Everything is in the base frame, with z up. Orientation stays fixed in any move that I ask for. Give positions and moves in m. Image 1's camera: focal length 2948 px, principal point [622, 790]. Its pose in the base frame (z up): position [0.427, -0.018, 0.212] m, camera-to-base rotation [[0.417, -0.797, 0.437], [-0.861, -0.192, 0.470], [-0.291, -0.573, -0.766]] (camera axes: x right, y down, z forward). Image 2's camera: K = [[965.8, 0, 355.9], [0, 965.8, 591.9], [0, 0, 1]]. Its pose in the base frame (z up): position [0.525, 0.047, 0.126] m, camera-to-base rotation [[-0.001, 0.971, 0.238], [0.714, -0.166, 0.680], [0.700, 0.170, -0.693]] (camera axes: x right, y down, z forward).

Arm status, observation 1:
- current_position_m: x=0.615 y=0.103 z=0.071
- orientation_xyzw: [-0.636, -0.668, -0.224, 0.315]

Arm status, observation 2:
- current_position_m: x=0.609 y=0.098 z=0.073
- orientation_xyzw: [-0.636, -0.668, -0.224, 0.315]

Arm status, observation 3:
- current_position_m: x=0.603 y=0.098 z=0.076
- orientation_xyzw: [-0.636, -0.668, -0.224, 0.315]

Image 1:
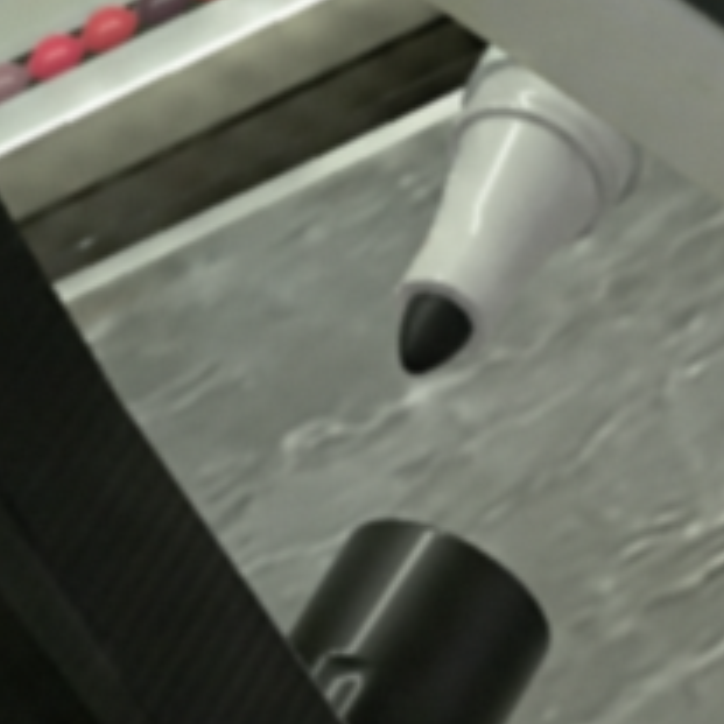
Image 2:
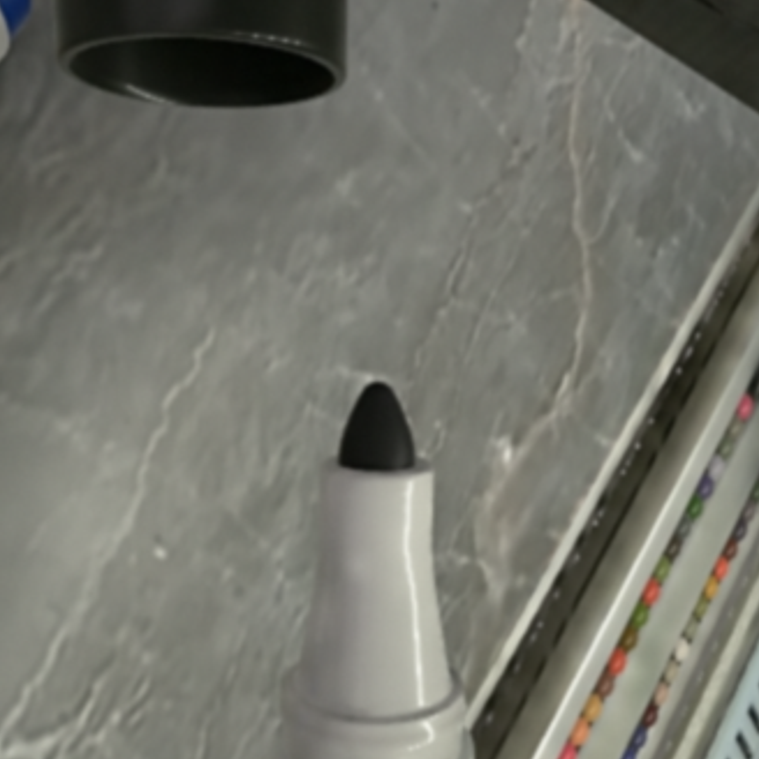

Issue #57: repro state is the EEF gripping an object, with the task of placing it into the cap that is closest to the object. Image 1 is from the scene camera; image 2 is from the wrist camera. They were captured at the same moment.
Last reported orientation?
[-0.636, -0.668, -0.224, 0.315]
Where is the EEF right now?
x=0.603 y=0.098 z=0.076
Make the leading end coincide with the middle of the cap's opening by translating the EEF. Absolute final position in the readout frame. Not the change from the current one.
x=0.588 y=0.088 z=0.074
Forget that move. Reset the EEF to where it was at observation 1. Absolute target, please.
x=0.615 y=0.103 z=0.071
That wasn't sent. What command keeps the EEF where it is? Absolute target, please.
x=0.603 y=0.098 z=0.076
